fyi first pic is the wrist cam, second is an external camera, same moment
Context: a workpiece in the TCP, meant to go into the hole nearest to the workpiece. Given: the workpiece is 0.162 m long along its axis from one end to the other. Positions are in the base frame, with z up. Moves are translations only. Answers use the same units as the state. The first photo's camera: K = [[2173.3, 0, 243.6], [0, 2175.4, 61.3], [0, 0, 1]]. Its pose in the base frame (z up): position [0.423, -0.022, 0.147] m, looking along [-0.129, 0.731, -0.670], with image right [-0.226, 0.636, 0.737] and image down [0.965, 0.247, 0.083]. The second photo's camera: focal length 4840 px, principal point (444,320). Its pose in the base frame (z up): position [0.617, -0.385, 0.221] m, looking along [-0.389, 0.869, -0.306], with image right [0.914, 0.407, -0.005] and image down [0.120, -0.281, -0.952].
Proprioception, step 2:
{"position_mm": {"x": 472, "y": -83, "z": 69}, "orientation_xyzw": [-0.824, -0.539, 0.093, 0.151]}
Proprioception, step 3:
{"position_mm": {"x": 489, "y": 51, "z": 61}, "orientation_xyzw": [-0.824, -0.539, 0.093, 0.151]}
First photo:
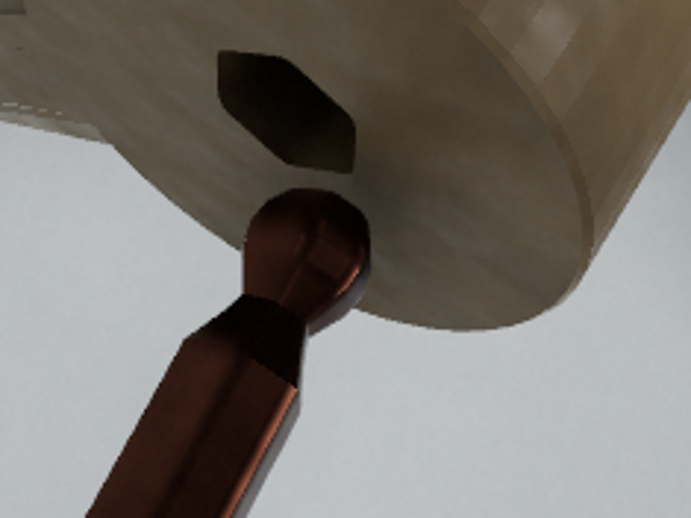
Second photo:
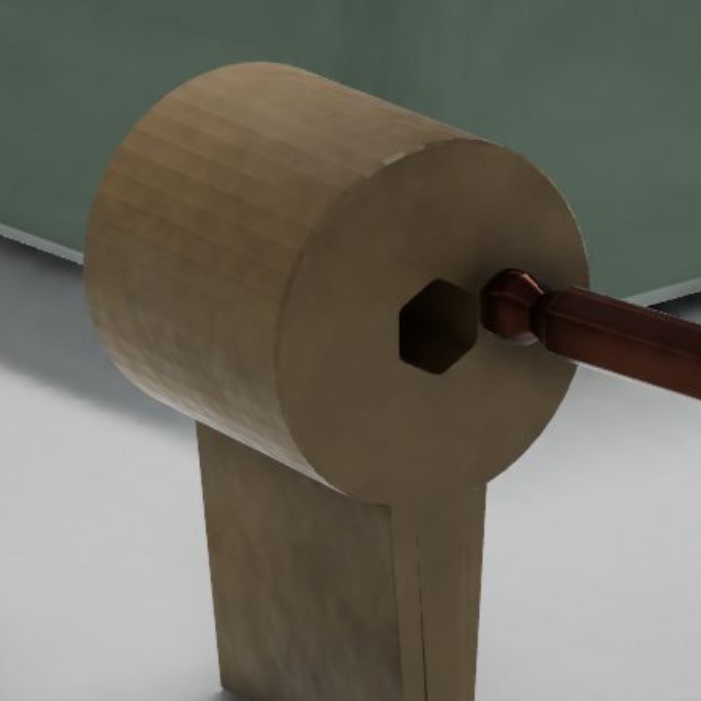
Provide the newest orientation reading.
[-0.824, -0.539, 0.093, 0.151]

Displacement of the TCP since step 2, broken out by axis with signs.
{"x": 17, "y": 134, "z": -8}

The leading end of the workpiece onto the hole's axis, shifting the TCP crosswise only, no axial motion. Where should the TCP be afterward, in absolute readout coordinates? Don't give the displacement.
{"x": 486, "y": 46, "z": 58}
